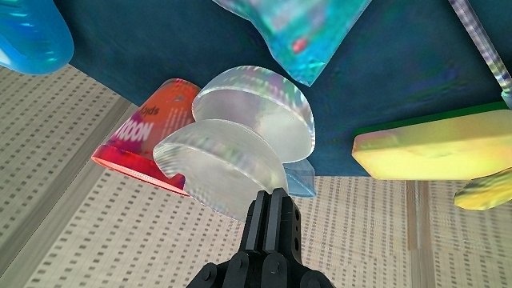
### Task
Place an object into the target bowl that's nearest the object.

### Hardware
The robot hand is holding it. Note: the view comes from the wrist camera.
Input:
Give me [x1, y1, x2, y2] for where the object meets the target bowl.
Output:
[100, 20, 350, 270]
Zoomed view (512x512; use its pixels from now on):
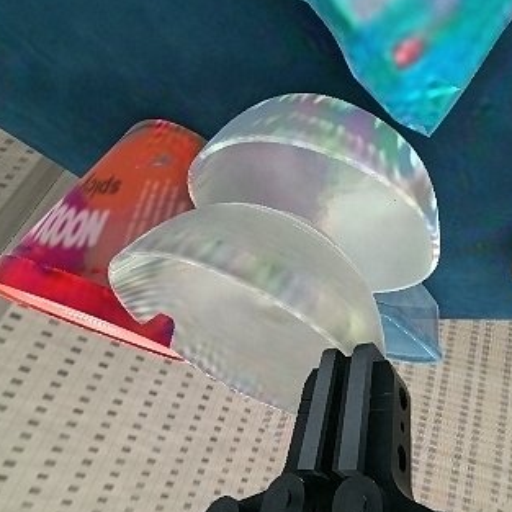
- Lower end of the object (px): (296, 254)
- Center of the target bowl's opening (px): (307, 234)
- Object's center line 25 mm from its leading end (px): (272, 293)
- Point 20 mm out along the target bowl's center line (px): (293, 271)
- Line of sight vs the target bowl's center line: 63°
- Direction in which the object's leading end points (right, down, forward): [0.40, -0.71, 0.58]
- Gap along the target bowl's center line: 7.3 mm
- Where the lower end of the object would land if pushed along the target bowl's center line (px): (301, 241)
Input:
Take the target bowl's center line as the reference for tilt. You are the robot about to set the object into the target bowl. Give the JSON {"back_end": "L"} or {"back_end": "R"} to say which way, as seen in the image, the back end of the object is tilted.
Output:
{"back_end": "L"}
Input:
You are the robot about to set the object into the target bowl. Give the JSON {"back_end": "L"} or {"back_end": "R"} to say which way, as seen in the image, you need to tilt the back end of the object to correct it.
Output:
{"back_end": "R"}
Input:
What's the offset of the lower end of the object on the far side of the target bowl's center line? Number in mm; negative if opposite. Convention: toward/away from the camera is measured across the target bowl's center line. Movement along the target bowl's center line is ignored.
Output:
10.7
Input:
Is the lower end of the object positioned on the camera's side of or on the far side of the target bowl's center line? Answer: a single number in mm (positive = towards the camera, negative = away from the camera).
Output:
-10.7
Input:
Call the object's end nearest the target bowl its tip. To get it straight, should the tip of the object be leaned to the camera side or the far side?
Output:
Lean it 11° to the camera side.
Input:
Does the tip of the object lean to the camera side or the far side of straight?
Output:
It leans to the far side, by 11°.
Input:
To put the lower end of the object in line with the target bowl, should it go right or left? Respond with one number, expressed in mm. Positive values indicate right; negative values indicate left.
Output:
1.8
